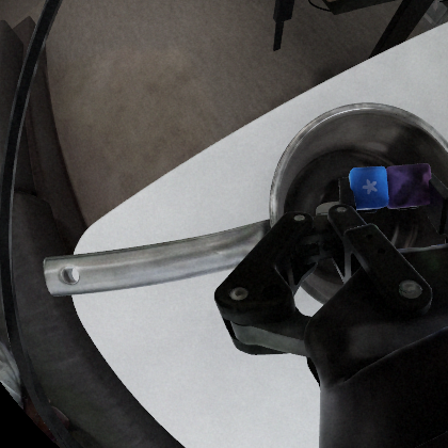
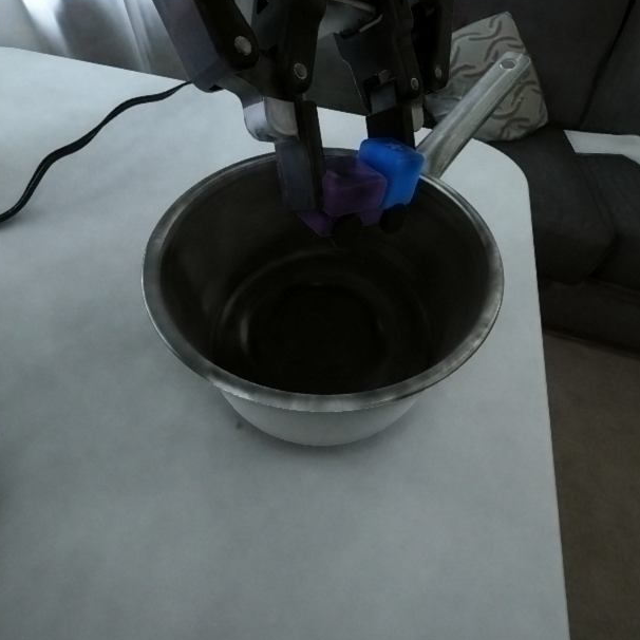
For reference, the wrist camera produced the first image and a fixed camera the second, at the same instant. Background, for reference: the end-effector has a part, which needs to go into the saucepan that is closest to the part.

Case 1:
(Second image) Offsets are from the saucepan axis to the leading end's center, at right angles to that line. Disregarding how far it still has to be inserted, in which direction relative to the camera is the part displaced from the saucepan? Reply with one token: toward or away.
toward

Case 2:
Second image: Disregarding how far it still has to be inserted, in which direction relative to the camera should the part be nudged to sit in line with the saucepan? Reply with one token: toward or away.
away

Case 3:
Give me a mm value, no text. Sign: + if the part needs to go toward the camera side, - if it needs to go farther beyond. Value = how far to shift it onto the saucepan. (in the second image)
-3.1

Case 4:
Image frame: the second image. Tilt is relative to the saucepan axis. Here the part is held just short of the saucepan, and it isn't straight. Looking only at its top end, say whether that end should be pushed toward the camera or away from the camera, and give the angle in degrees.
Toward the camera, 11°

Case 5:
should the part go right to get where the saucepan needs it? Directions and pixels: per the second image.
no

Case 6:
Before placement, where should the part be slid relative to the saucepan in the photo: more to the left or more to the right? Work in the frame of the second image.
It should be slid more to the left.

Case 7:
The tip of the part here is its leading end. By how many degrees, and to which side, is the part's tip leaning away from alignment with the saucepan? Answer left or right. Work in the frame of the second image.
9 degrees, left

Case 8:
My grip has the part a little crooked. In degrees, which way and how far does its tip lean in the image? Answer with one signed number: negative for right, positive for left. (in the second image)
9°
